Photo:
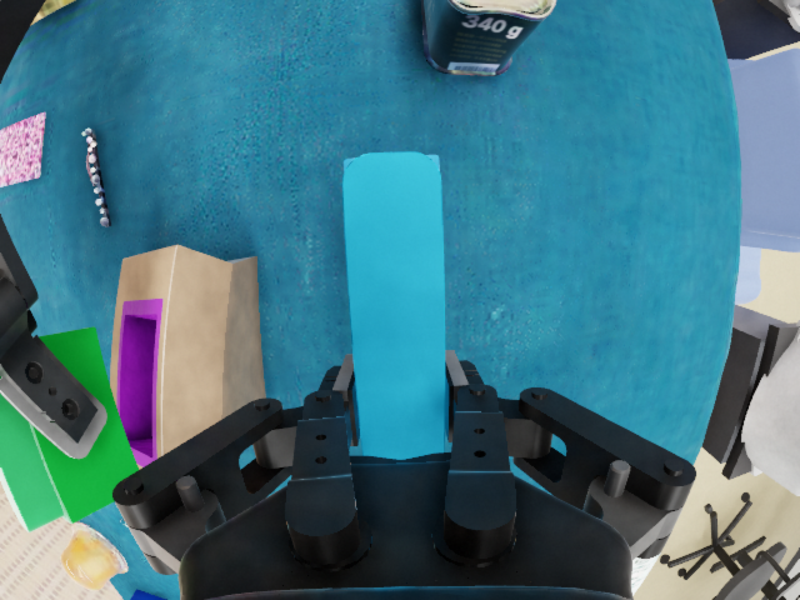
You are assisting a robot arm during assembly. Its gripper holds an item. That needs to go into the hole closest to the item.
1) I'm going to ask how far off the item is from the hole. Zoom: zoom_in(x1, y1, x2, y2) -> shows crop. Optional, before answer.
zoom_in(0, 190, 410, 600)
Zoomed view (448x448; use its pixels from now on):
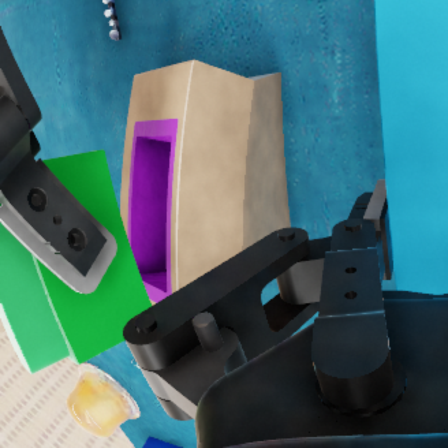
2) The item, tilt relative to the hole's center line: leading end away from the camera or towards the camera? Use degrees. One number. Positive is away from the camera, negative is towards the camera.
1.0
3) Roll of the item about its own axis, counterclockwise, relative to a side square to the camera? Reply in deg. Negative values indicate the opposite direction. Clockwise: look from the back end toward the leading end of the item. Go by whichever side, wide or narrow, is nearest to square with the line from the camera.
-5.2
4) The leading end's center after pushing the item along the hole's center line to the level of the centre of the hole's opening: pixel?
[174, 239]
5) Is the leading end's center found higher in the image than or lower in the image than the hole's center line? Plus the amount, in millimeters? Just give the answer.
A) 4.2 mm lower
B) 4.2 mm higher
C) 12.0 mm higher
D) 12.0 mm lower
D
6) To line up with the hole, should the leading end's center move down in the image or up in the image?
Up
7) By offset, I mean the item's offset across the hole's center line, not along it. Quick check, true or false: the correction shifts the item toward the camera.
False
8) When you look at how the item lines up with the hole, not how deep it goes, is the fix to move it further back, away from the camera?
Yes
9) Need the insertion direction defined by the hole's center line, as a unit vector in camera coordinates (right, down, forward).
[0.37, 0.17, 0.91]
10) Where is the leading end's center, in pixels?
[111, 239]
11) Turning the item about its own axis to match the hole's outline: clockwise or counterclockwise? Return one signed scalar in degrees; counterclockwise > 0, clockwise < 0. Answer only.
-11.8
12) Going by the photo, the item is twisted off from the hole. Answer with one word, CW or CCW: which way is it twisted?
CCW
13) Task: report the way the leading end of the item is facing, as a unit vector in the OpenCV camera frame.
[0.32, -0.10, 0.94]
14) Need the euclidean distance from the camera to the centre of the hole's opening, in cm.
20.0 cm
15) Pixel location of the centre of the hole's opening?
[147, 210]
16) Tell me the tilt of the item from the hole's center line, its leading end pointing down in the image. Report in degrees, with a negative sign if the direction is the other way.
-16.0
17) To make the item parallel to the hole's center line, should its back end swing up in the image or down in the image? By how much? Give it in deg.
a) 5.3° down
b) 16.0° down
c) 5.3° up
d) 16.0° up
d
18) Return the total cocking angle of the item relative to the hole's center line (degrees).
16.0°
